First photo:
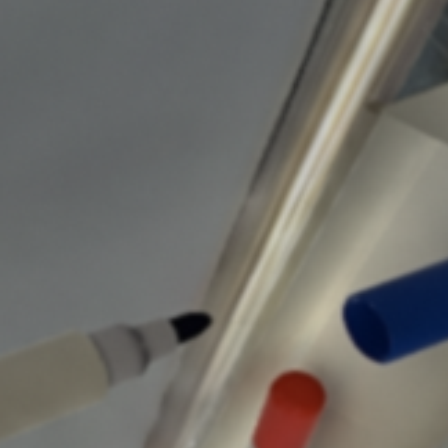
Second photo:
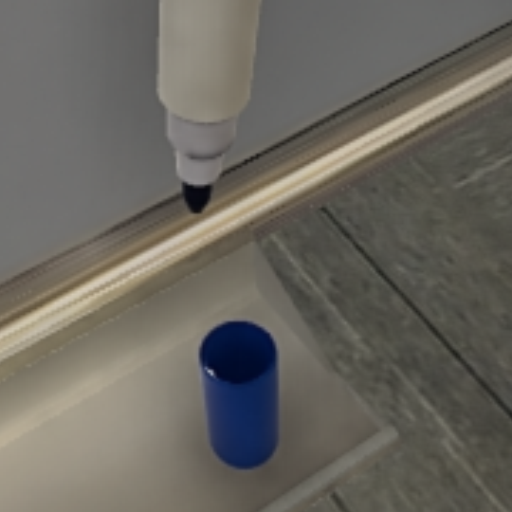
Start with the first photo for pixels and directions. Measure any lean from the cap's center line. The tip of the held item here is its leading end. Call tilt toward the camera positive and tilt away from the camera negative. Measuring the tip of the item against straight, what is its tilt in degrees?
-6°
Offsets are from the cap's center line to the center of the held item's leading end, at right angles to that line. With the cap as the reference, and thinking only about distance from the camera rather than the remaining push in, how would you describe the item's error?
Further from the camera than the target
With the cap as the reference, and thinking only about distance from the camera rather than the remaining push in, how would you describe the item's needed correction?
Closer to the camera
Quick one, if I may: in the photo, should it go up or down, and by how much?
Down, 10 mm
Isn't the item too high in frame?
Yes
